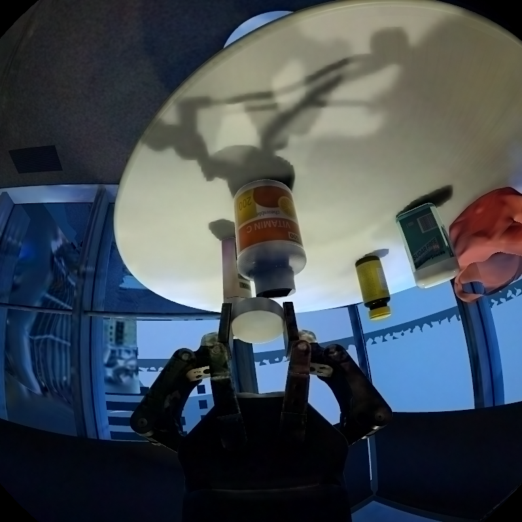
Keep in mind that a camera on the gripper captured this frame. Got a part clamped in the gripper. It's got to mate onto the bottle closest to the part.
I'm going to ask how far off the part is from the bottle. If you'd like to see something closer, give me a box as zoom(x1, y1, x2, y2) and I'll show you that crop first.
zoom(160, 240, 300, 380)
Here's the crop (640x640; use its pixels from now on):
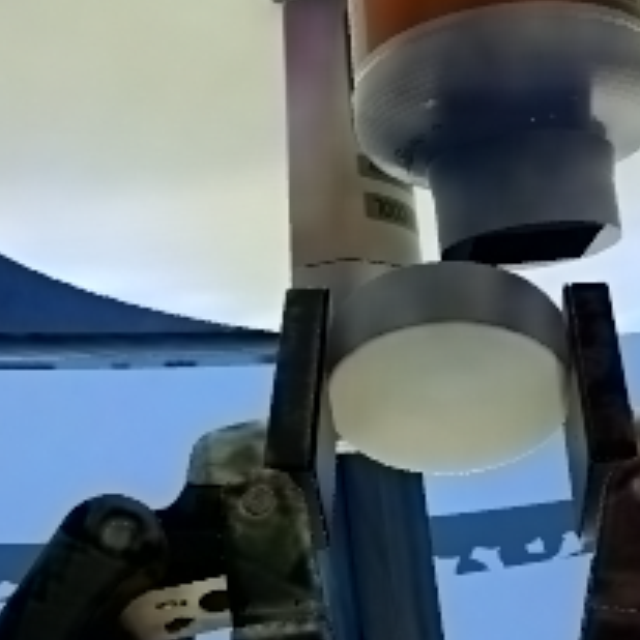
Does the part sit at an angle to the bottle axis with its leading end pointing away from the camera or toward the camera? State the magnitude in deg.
Away, 32°
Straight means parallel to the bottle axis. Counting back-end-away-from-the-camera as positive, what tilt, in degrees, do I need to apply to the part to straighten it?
32 degrees
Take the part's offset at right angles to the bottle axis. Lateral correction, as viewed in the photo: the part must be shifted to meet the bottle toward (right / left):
Right
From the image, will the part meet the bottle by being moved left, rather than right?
No
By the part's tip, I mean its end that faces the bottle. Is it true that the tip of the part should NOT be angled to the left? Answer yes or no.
no
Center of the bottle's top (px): (531, 248)
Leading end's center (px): (447, 347)
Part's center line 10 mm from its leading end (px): (448, 393)
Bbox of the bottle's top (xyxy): [439, 220, 621, 271]
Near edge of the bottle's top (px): (532, 222)
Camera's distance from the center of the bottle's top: 18.3 cm
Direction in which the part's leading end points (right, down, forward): [-0.04, -0.57, 0.82]
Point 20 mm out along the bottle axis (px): (546, 364)
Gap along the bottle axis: 15.3 mm
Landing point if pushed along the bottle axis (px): (437, 257)
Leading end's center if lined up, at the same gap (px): (542, 336)
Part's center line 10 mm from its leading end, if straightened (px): (453, 406)
